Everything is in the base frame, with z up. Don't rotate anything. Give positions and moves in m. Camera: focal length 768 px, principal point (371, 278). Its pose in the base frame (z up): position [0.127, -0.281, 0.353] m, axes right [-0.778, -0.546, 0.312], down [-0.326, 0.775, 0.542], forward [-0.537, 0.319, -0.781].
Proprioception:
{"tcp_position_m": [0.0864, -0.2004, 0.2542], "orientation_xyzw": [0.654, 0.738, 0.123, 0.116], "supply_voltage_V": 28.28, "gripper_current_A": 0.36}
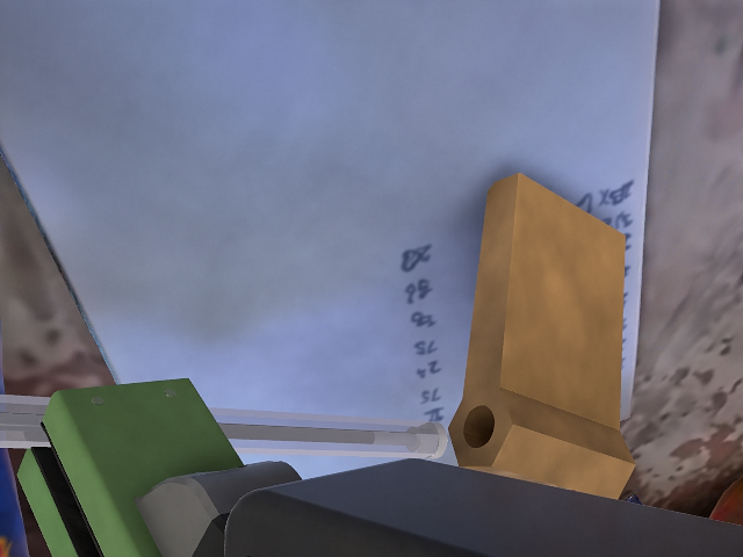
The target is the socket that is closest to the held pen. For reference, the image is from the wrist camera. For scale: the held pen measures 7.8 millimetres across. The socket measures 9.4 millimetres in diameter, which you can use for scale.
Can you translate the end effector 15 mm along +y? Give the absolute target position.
[0.0864, -0.1854, 0.2542]
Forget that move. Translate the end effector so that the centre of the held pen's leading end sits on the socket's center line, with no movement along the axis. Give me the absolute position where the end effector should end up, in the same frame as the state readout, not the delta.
[0.0864, -0.2062, 0.2532]
